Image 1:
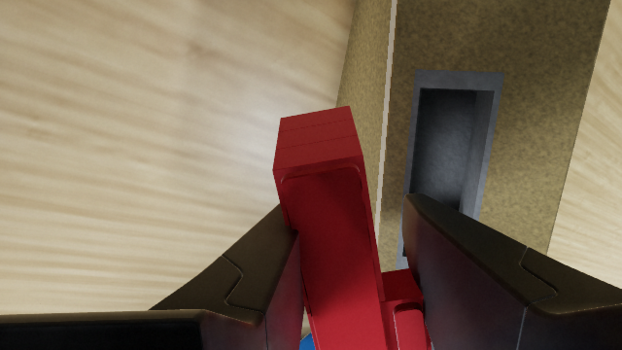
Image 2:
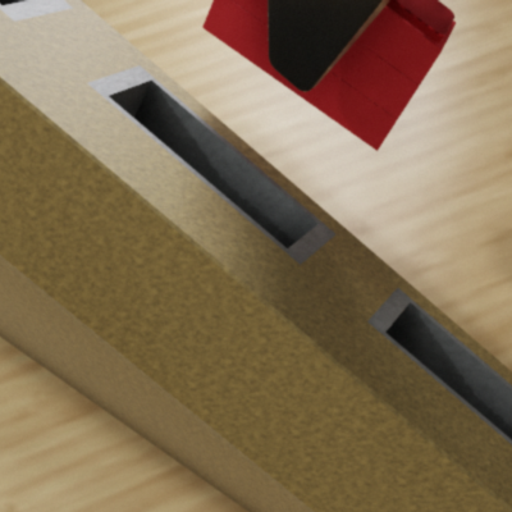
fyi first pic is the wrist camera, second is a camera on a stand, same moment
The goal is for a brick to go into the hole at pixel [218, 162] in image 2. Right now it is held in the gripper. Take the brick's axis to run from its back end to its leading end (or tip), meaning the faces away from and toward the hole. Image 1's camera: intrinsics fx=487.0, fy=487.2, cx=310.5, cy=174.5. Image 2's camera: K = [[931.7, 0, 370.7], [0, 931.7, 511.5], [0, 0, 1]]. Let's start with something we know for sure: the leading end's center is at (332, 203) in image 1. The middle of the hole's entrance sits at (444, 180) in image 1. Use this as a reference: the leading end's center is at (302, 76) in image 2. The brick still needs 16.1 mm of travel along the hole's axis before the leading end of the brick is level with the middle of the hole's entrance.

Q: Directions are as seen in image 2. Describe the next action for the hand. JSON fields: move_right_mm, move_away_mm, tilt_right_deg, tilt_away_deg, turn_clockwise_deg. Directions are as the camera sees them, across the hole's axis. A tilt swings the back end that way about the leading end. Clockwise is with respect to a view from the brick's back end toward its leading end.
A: {"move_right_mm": -6.8, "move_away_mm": -28.1, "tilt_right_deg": 2, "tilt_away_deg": 7, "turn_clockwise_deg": 11}
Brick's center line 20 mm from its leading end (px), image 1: (336, 249)
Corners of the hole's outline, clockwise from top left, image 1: (420, 87), (494, 90), (465, 261), (402, 256)
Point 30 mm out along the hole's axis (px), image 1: (462, 240)
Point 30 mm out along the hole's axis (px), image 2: (281, 47)
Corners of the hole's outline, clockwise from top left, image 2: (108, 95), (151, 80), (318, 223), (287, 248)
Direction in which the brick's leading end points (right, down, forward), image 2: [-0.49, 0.48, 0.73]
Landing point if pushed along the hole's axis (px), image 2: (270, 131)
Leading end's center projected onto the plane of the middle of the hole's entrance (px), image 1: (337, 176)
